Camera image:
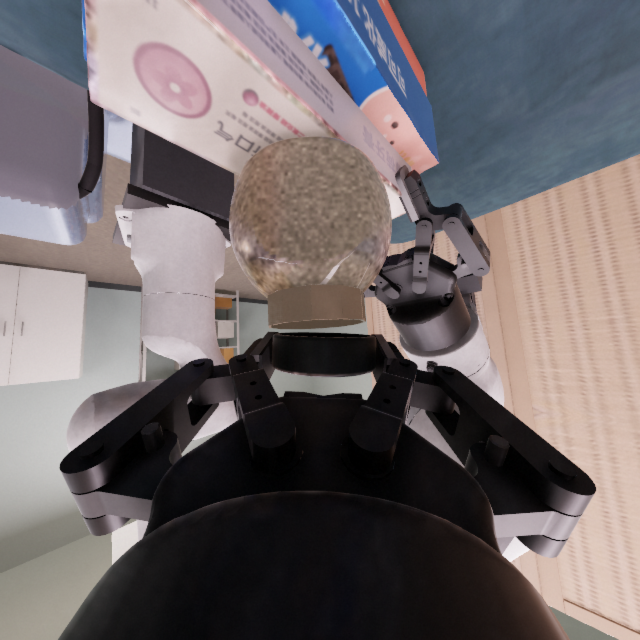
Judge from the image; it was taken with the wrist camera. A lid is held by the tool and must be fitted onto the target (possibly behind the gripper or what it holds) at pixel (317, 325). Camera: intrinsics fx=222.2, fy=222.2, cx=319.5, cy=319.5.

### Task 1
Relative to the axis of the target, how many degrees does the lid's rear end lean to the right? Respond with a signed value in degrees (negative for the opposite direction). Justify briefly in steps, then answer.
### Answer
Leading end at (324, 334)
20 mm back along its center line: (323, 365)
If it were straight, that would be at (326, 365)
The difference has a component of 2.4 px to the left
At about 1.55 px/mm, that's 2.4 / 1.55 = 1.5 mm
Its rear end leans asin(1.5 / 20) = 4° that way, so its leading end points to the right
=> -4

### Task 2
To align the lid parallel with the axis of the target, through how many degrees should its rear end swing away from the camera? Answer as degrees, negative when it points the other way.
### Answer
-6
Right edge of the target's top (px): (365, 322)
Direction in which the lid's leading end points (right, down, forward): [0.02, -1.00, 0.02]
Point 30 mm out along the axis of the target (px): (319, 375)
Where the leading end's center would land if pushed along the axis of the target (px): (323, 326)
